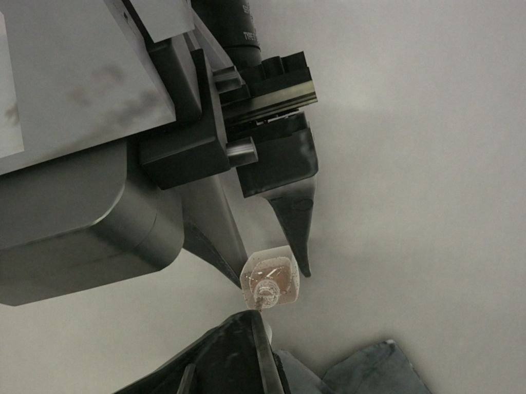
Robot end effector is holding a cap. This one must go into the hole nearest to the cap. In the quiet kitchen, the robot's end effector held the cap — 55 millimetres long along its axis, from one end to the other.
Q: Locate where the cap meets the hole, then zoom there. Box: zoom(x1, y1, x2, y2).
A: zoom(190, 270, 290, 370)
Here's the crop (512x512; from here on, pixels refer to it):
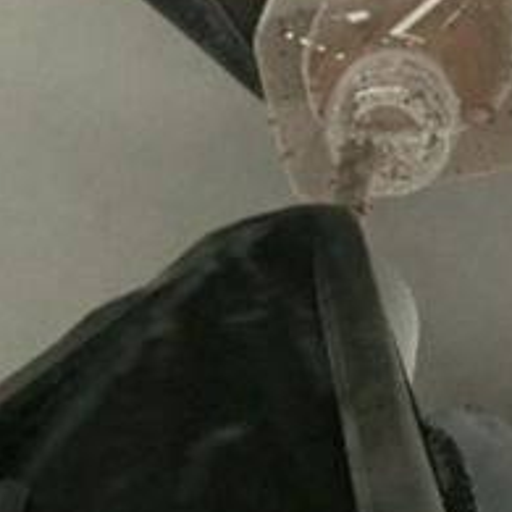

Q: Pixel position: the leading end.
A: (364, 151)

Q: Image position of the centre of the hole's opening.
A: (386, 140)

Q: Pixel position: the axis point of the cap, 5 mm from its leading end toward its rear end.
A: (357, 180)

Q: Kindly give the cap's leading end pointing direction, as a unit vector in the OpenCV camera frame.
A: [0.11, -0.26, 0.96]

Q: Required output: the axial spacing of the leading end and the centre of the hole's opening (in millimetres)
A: 1.3 mm

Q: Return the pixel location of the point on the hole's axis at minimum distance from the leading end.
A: (385, 146)

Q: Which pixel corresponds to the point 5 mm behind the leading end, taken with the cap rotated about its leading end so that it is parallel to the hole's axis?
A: (356, 175)

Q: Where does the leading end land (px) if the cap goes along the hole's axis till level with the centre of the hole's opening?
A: (366, 144)

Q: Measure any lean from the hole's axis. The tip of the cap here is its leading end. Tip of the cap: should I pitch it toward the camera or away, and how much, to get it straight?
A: Away, 5°

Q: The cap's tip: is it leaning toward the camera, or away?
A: toward

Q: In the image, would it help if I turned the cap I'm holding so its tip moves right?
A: Yes

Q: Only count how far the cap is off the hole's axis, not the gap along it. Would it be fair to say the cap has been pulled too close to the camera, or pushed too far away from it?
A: pushed

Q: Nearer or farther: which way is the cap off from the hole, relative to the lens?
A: Farther
